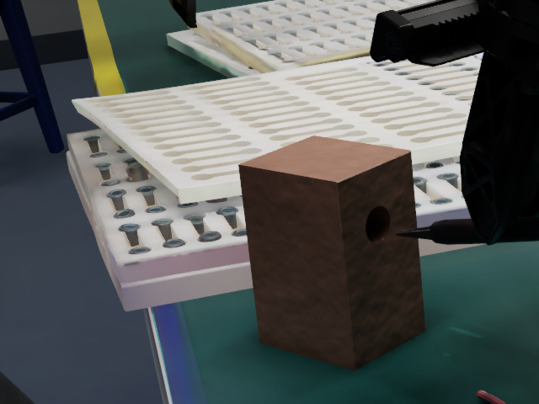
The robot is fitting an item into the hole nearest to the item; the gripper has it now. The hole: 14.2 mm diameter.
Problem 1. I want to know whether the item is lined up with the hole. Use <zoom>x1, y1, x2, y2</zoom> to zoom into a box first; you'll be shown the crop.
<zoom>350, 160, 510, 320</zoom>
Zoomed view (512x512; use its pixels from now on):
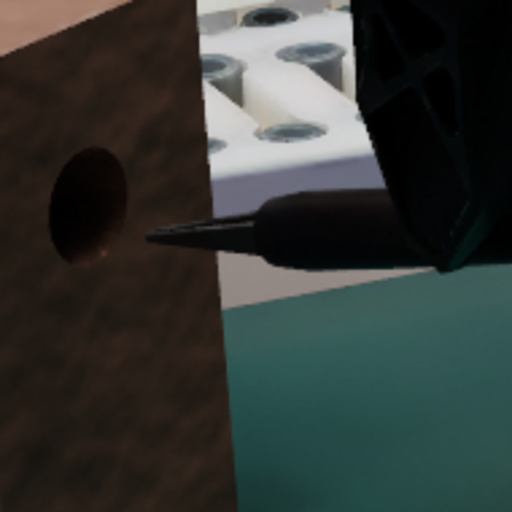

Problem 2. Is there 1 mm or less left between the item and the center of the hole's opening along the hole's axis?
No

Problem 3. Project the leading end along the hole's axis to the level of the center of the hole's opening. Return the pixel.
(82, 222)

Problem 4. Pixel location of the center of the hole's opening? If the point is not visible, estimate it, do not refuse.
(88, 206)

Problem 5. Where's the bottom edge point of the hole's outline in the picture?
(76, 266)

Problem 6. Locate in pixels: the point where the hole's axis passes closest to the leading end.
(155, 220)

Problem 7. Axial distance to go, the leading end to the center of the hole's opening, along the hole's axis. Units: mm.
10.2 mm

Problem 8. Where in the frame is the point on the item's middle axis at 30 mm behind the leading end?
(322, 230)

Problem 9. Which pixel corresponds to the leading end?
(149, 236)

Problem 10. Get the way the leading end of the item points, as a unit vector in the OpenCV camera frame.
[-0.56, 0.04, 0.83]

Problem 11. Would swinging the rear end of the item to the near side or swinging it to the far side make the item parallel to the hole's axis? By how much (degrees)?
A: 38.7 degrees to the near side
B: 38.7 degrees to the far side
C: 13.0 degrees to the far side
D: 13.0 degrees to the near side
C

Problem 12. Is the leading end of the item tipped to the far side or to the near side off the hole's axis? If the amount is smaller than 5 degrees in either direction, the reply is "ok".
Far side

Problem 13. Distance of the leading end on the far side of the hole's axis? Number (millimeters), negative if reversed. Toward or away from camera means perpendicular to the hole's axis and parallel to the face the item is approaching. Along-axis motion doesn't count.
-0.6
